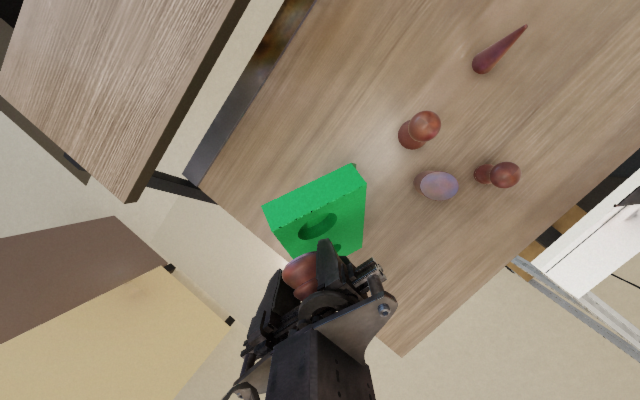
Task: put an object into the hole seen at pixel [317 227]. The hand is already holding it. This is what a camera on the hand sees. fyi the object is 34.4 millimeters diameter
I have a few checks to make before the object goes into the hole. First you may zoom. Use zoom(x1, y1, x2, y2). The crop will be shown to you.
zoom(180, 140, 390, 350)
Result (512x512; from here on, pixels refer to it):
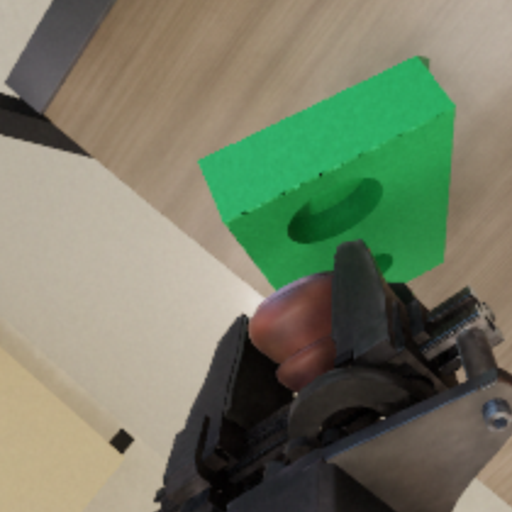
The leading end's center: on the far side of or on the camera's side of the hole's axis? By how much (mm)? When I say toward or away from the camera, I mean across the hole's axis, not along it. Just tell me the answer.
Camera's side, 12 mm
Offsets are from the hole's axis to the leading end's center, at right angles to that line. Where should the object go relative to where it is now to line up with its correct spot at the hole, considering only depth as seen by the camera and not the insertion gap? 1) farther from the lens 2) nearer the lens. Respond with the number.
1
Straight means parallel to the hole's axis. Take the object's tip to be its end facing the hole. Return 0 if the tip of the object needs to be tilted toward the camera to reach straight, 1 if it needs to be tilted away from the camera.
1
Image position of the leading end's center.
(297, 294)
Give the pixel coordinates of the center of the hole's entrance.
(336, 212)
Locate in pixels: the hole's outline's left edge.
(288, 237)
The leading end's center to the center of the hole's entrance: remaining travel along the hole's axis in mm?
24 mm
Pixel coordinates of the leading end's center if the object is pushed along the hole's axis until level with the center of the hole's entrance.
(267, 229)
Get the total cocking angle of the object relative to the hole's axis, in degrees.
4°
